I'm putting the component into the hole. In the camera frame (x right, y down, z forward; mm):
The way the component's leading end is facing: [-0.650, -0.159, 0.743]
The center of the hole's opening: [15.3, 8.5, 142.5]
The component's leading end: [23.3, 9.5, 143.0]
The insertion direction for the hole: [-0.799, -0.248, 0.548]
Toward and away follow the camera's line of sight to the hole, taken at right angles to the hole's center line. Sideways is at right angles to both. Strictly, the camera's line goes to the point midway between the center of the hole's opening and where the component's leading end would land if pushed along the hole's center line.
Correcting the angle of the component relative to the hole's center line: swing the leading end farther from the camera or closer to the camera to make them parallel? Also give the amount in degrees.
Closer, 15°

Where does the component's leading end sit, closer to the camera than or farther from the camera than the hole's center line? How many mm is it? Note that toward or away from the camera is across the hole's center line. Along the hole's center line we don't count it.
Farther, 4.8 mm

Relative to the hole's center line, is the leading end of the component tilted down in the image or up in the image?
Down

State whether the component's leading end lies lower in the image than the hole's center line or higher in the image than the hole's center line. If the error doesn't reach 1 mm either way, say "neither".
Higher
